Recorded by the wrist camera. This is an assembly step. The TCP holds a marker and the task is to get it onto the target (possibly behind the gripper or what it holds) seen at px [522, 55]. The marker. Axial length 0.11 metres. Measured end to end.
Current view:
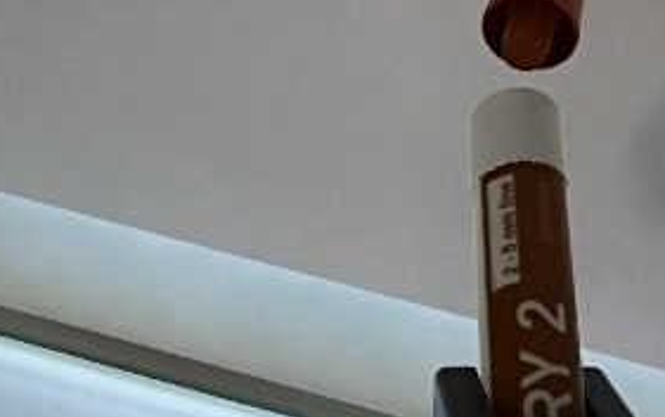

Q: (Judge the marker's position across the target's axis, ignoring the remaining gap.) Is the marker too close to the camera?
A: No.
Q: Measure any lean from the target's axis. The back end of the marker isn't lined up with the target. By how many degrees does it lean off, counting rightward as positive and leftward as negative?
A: +16.0°
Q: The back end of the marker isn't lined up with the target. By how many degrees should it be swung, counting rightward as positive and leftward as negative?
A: -16.0°
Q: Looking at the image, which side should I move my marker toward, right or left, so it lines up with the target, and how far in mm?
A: Left, 2 mm
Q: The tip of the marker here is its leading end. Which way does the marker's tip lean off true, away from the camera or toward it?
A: Away
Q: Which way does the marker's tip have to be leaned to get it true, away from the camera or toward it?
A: Toward
